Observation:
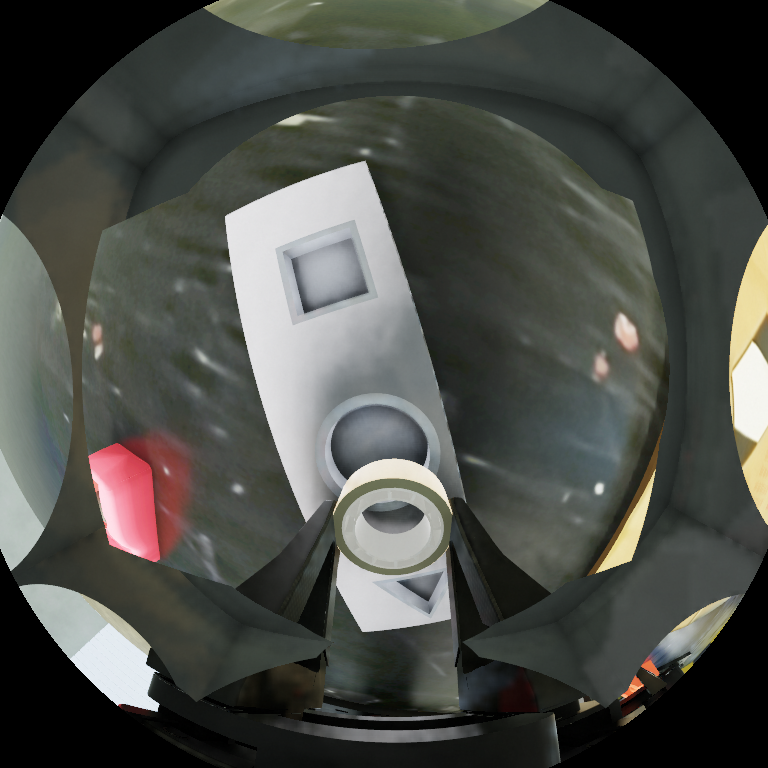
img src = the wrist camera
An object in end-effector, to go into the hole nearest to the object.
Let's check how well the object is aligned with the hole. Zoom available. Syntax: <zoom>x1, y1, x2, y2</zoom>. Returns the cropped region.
<zoom>310, 320, 580, 590</zoom>
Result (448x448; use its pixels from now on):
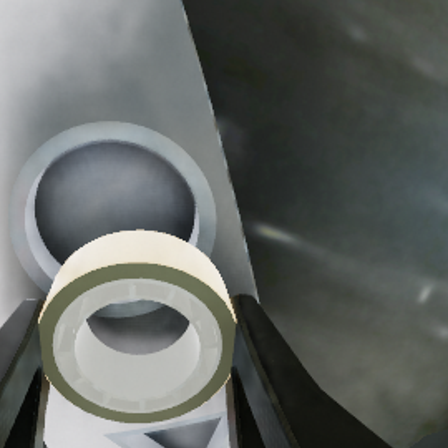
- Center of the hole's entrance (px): (110, 226)
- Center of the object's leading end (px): (138, 311)
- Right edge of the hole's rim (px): (197, 237)
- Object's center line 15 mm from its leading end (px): (137, 346)
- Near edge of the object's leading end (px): (151, 230)
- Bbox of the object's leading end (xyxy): [50, 229, 227, 380]
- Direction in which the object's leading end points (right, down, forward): [0.04, -0.09, 1.00]
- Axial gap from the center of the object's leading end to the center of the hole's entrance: 10 mm
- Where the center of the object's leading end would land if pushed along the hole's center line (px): (139, 293)
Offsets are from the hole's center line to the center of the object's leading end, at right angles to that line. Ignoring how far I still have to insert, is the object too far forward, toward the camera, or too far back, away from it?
It's too far back.
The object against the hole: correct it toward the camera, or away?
toward the camera
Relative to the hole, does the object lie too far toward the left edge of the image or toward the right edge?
It lies too far toward the right edge.
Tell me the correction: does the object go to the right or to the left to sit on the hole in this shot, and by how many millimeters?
To the left, 9 millimeters
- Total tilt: 0.9 degrees
